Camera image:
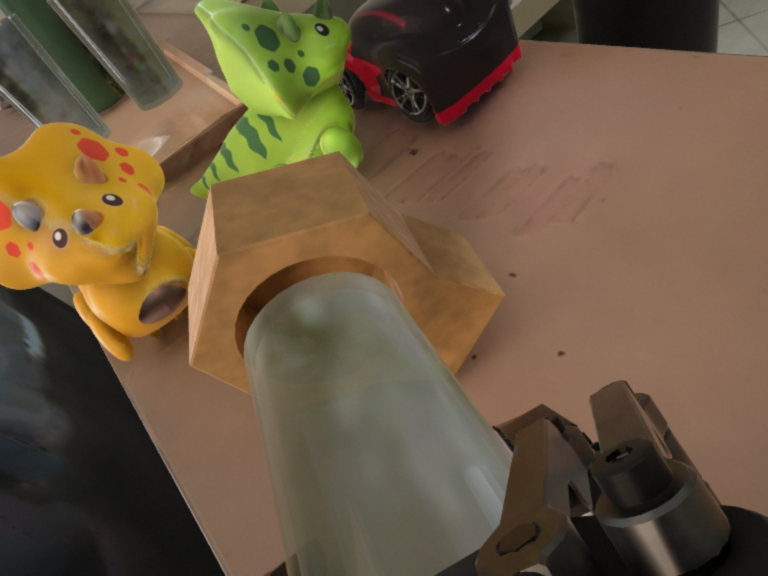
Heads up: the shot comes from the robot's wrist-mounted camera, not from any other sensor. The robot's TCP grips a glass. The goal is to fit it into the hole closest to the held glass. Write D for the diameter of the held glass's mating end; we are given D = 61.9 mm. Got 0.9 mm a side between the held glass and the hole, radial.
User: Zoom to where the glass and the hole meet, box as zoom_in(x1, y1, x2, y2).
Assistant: zoom_in(30, 116, 490, 576)
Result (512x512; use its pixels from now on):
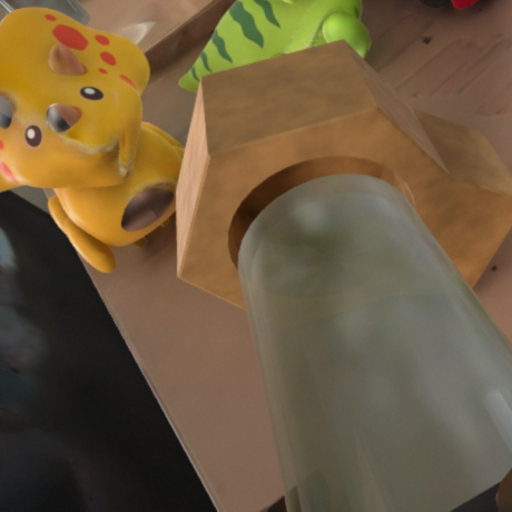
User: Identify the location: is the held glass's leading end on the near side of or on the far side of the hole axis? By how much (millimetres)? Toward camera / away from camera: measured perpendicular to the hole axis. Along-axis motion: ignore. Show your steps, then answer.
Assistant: Leading end at (331, 250), hole at (326, 233)
Gap along the axis ≈ 7.8 mm
Pushed straight in, it lands at (326, 234)
Its miss has a component of 1.0 px to the far side
Scale that way ≈ 2.11 px/mm
Offset = 1.0 / 2.11 = 0.5 mm
Answer: far side, 0.5 mm
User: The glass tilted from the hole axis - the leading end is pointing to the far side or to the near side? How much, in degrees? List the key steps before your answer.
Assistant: If it were straight, the glass would be seen about 46° from end-on
It's seen about 44° from end-on
Its back end leans 46 - 44 = 2° to the near side, so its leading end points to the far side
Answer: far side, 2°
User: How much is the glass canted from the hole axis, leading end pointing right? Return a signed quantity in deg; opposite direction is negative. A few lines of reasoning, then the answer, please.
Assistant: Leading end at (331, 250)
50 mm back along its center line: (384, 371)
If it were straight, that would be at (369, 381)
The difference has a component of 17.5 px right
At about 3.81 px/mm, that's 17.5 / 3.81 = 4.6 mm
Its back end leans asin(4.6 / 50) = 5° that way, so its leading end points left
Answer: -5
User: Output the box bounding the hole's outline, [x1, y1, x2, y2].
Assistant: [228, 156, 416, 297]
